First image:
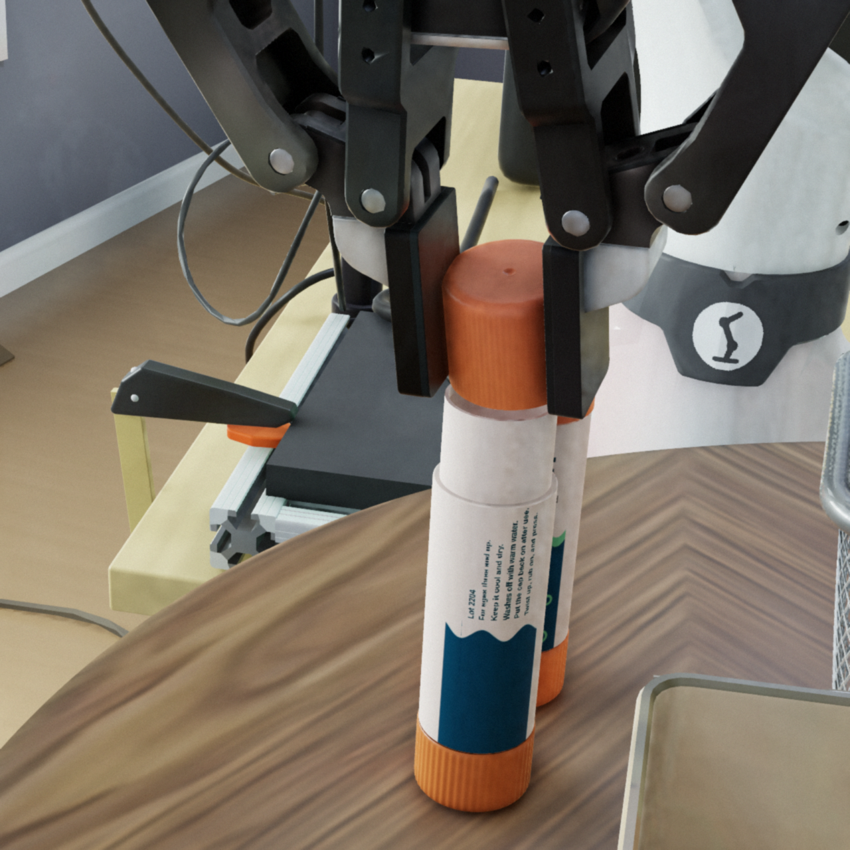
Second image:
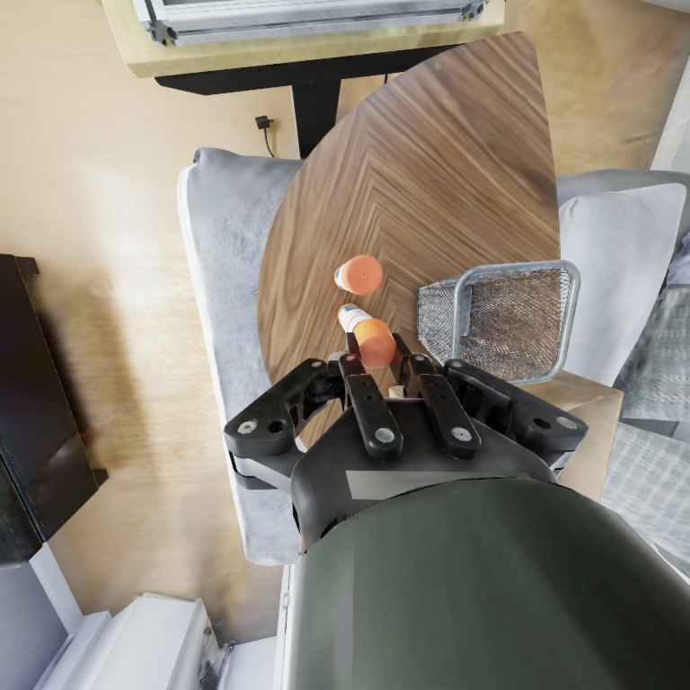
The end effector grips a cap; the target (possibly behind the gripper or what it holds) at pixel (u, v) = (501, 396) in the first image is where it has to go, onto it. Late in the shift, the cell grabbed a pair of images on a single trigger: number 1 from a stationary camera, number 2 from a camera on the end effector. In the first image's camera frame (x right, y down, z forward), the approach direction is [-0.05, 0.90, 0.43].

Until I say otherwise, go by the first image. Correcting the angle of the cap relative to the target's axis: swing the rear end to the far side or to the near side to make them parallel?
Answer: Far side
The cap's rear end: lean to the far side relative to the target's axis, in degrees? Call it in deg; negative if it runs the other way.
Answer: -12
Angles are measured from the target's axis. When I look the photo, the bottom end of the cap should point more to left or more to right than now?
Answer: left
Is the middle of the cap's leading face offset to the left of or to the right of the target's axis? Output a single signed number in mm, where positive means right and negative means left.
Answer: 2.4
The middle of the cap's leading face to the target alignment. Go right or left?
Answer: Left
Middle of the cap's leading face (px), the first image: (515, 371)
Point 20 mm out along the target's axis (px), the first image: (509, 306)
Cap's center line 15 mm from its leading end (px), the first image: (511, 311)
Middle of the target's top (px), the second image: (366, 334)
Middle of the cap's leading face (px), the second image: (371, 335)
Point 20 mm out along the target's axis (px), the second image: (372, 341)
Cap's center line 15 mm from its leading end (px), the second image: (374, 345)
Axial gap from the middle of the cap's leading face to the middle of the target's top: 5.7 mm
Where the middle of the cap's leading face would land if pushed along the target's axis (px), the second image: (369, 333)
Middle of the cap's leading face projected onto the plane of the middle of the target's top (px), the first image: (513, 396)
